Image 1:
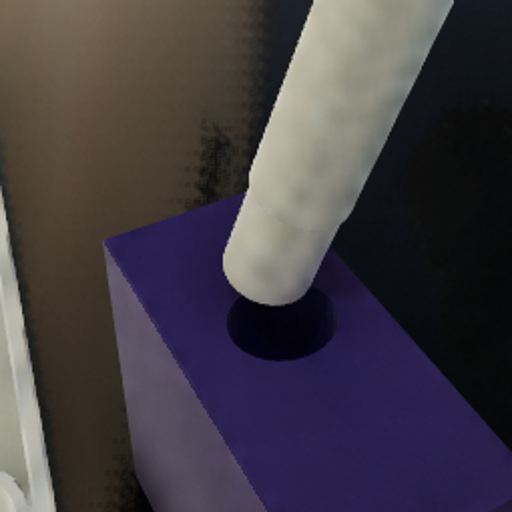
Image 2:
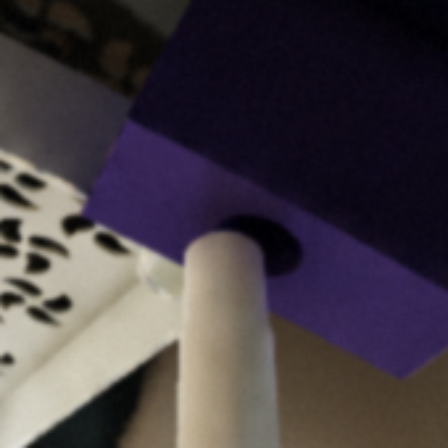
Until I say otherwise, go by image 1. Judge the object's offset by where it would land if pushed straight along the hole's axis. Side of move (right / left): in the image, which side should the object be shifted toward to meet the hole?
Right

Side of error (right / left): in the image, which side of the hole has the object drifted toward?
Left

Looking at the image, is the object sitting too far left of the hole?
Yes

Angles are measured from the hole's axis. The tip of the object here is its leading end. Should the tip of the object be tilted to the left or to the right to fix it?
The tip should be tilted to the right.

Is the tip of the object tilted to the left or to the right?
The tip is tilted to the left.

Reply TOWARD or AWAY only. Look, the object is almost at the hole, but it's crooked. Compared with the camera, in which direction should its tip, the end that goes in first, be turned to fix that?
TOWARD

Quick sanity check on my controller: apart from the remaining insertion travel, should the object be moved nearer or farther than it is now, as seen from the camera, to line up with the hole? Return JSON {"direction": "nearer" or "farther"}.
{"direction": "nearer"}

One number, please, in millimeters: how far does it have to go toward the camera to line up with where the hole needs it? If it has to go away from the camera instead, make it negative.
+4.4 mm
